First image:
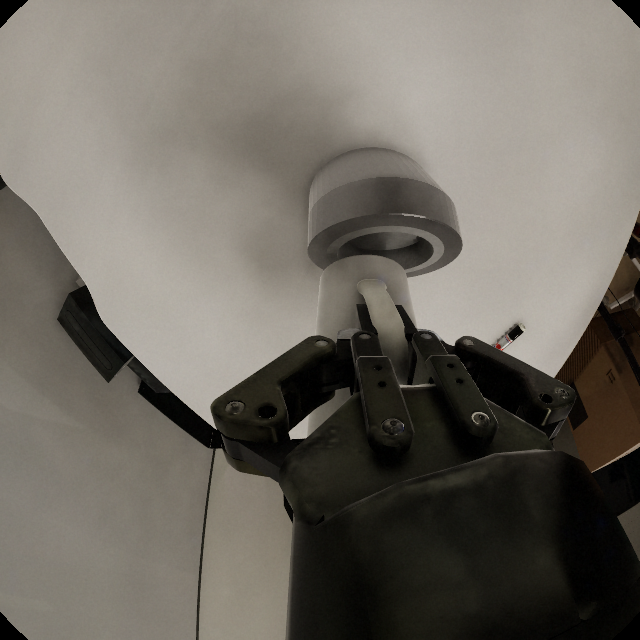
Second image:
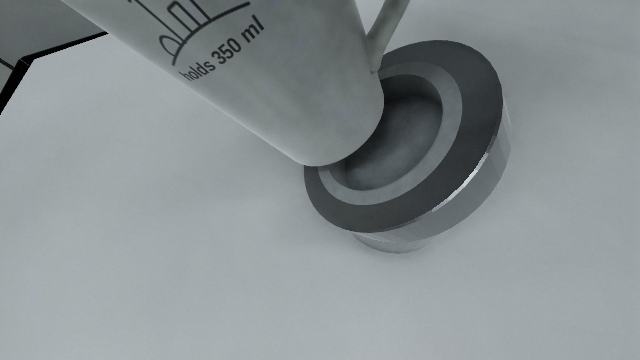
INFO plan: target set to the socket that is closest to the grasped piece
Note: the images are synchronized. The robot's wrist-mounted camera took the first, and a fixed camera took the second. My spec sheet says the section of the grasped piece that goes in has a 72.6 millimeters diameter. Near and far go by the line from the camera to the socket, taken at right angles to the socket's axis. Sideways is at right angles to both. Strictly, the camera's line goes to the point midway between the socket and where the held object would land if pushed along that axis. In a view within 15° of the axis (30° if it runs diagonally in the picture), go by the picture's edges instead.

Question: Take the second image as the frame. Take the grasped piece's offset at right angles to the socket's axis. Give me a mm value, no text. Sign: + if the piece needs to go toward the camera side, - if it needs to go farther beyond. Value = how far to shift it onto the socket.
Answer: 25.2
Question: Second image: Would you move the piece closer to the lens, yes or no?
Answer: Yes
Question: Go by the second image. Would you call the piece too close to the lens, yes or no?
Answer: No
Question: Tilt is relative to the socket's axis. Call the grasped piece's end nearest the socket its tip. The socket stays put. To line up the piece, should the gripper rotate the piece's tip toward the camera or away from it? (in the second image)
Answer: Rotate the tip 7° toward the camera.
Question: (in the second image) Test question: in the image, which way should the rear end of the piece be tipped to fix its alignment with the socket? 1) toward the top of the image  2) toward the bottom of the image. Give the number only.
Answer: 2
